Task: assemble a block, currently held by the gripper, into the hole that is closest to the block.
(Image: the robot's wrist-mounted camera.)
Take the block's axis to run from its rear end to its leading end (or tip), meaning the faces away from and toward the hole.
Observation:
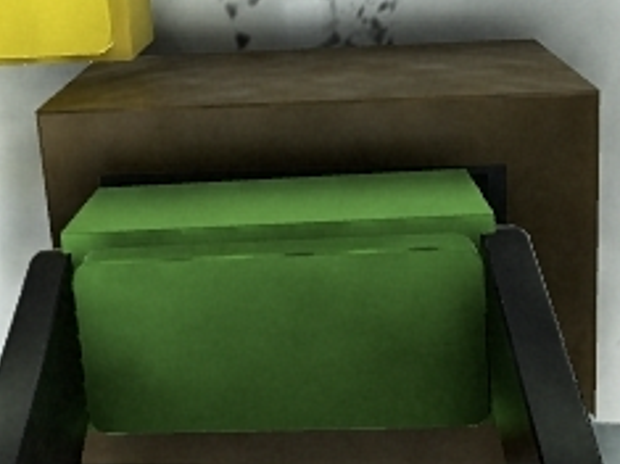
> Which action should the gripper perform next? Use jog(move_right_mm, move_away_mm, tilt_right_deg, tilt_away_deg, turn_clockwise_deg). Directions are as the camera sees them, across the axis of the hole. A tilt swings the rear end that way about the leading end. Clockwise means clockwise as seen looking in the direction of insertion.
jog(3.1, 0.6, 0, 5, 1)

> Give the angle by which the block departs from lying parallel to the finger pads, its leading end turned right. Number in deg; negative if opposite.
0

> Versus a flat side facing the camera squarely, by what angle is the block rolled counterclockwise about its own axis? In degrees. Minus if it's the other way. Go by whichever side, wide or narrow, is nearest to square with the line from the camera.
+9

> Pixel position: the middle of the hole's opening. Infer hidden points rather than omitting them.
[302, 264]

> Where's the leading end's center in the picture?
[285, 266]

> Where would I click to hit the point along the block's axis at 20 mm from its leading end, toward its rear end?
[279, 329]

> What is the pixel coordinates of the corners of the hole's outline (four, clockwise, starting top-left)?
[117, 183], [487, 173], [490, 345], [134, 346]

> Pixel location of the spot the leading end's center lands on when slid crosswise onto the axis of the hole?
[302, 271]

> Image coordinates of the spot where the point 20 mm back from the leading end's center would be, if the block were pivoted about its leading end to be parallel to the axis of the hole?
[278, 339]

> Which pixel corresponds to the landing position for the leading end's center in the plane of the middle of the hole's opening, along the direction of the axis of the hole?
[285, 259]

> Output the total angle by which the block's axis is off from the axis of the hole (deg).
5°
